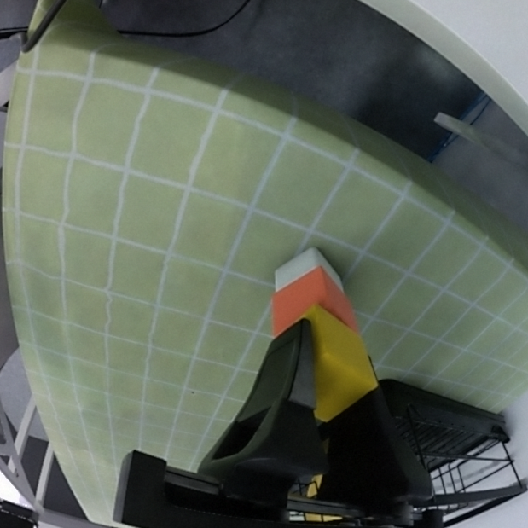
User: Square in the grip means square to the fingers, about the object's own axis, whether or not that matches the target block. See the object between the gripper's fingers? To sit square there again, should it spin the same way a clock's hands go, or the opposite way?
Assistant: It should spin the opposite way to a clock's hands, by 5°.
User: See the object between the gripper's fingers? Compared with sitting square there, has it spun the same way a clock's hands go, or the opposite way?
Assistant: It has spun the same way as a clock's hands, by 5°.
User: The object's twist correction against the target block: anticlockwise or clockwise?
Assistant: The twist correction is clockwise.
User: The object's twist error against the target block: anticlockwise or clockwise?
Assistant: The twist error is anticlockwise.
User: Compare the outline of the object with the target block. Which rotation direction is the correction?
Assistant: Clockwise
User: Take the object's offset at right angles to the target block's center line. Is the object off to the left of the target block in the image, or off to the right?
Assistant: It's off to the left.
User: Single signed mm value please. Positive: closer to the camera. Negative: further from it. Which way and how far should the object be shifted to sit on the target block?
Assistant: -3.8
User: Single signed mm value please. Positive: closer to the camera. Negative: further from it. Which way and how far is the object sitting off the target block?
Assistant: 3.8
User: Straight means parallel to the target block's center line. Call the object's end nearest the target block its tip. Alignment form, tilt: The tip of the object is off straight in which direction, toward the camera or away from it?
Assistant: The tip is off straight by 6° away from the camera.
